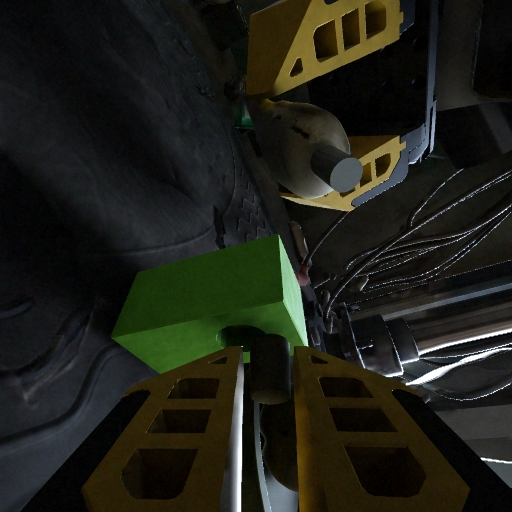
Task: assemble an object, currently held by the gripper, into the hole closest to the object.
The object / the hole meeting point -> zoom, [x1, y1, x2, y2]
[190, 260, 360, 430]
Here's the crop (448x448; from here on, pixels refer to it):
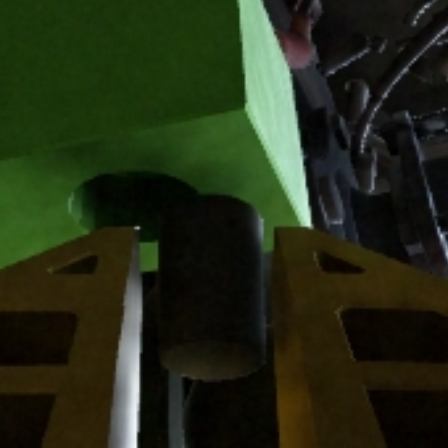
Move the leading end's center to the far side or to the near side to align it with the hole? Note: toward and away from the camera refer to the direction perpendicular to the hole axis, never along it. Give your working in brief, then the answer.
Leading end at (209, 220), hole at (136, 208)
Gap along the axis ≈ 3.1 mm
Pushed straight in, it lands at (209, 199)
Its miss has a component of 9.3 px to the near side
Scale that way ≈ 3.84 px/mm
Offset = 9.3 / 3.84 = 2.4 mm
=> Far side
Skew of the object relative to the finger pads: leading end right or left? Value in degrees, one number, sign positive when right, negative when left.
0
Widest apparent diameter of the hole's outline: 136 px
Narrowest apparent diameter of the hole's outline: 71 px
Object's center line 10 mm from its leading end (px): (210, 293)
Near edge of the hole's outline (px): (134, 170)
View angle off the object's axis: 60°
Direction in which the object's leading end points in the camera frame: [0.02, -0.68, 0.74]
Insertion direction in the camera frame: [0.01, -0.69, 0.73]
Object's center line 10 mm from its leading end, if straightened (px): (212, 294)
